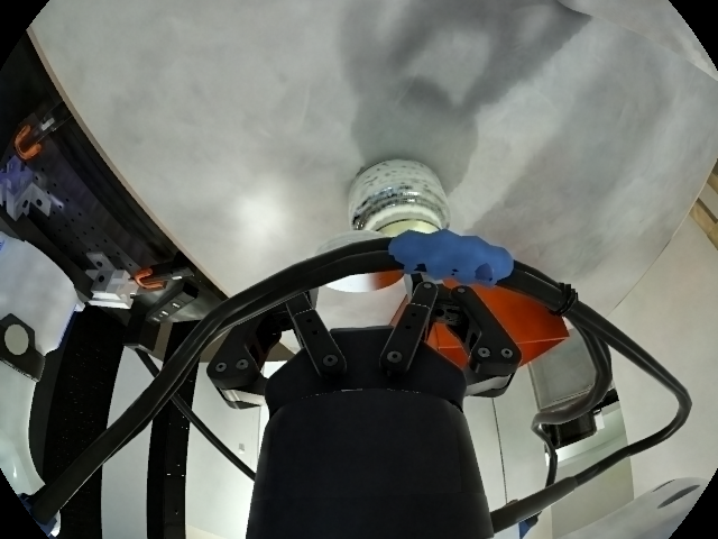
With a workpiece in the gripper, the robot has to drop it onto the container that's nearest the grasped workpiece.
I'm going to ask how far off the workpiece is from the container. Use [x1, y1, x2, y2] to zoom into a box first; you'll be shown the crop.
[240, 170, 530, 460]
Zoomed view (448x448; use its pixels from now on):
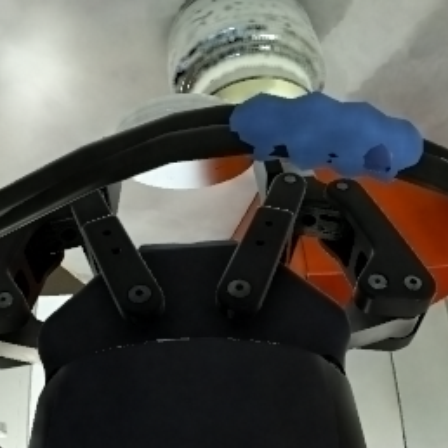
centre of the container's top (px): (256, 123)
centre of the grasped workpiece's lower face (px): (185, 134)
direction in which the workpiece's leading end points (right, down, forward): [-0.04, -0.87, 0.49]
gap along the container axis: 4.8 mm
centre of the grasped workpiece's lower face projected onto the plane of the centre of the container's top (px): (184, 126)
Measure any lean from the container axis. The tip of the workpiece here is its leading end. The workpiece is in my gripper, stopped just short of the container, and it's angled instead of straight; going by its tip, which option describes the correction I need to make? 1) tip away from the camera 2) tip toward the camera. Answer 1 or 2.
1
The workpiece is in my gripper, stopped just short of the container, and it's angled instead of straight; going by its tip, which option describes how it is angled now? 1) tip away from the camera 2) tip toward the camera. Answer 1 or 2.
2
